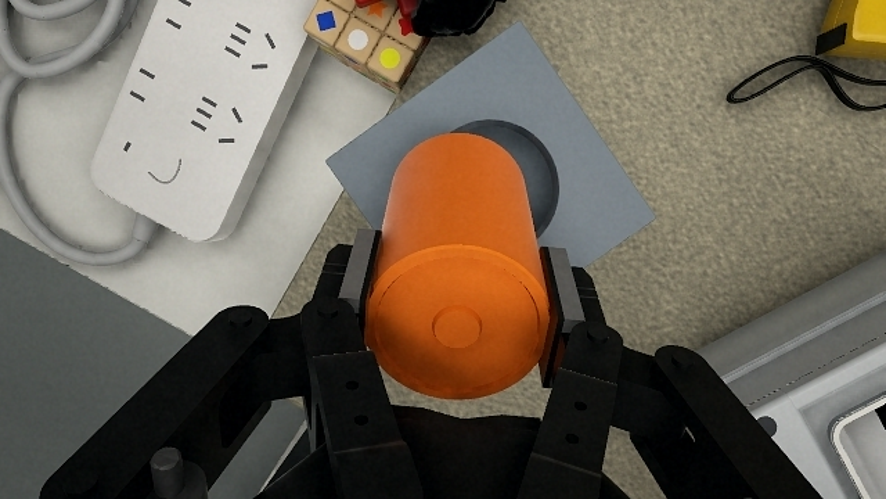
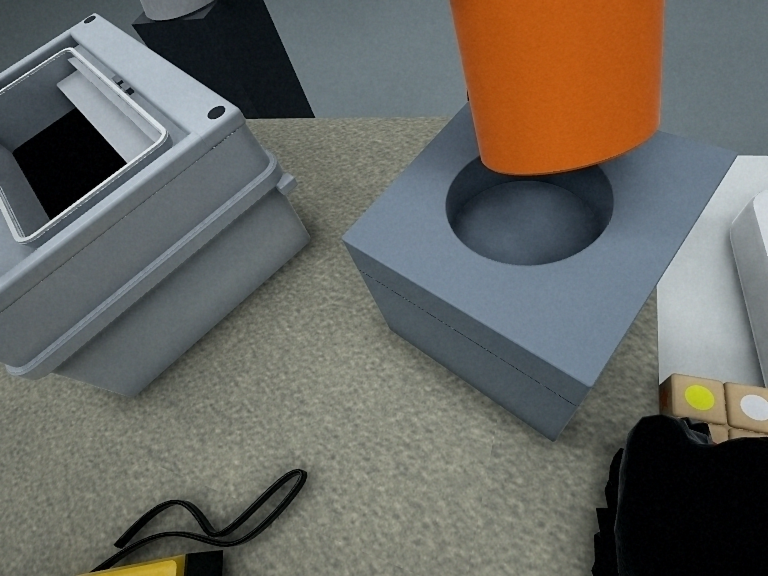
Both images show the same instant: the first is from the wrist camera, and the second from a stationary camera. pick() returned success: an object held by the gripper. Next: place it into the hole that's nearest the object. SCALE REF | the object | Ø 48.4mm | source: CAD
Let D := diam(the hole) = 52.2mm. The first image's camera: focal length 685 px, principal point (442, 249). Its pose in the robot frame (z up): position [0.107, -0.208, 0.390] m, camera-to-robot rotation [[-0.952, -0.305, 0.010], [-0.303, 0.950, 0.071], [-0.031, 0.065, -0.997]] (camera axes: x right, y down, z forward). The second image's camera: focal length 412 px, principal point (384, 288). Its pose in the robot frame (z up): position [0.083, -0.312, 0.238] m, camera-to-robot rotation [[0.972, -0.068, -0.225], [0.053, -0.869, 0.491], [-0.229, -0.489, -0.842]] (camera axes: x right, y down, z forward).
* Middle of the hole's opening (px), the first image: (490, 189)
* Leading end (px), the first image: (458, 196)
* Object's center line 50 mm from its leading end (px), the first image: (457, 267)
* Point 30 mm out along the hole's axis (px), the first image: (493, 187)
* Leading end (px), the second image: (562, 139)
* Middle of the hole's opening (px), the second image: (525, 198)
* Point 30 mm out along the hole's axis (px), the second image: (532, 123)
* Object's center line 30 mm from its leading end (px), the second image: (553, 27)
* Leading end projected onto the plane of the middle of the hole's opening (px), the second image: (555, 179)
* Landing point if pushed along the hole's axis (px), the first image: (458, 197)
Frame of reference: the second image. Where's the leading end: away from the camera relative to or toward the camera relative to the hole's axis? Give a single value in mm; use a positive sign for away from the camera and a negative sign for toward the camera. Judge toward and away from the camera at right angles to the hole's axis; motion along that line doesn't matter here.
9
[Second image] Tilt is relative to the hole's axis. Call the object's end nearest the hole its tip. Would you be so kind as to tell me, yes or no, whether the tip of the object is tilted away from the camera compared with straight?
No
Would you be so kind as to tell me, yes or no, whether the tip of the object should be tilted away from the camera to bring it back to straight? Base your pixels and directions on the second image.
Yes
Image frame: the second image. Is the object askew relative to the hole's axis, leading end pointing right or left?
Right
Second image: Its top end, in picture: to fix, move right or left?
right
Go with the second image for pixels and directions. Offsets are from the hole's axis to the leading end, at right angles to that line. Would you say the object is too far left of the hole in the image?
No
